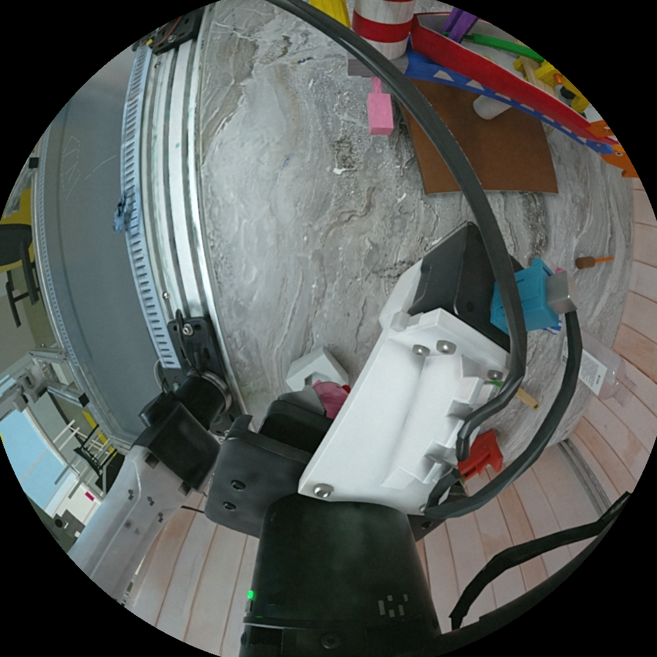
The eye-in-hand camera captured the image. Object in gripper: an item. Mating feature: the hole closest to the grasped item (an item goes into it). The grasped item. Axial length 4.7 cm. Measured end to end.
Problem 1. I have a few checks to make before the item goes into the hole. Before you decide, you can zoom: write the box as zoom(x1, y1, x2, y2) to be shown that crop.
zoom(280, 330, 380, 430)
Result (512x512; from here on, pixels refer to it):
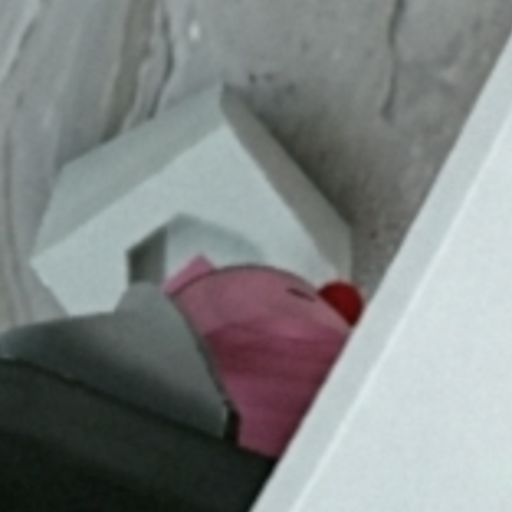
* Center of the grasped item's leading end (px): (232, 336)
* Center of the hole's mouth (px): (202, 297)
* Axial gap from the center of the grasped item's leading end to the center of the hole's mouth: 35.5 mm
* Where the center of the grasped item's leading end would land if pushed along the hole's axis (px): (217, 280)
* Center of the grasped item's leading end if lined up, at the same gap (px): (216, 355)
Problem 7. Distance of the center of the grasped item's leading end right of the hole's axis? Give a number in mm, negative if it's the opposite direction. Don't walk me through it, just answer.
3.4
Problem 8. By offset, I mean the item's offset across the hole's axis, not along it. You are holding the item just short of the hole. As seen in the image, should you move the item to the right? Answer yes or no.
No
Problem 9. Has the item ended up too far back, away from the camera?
No
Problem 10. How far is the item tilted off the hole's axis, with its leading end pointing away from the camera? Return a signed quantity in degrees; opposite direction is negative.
0
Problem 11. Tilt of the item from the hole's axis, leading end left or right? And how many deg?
2 degrees left
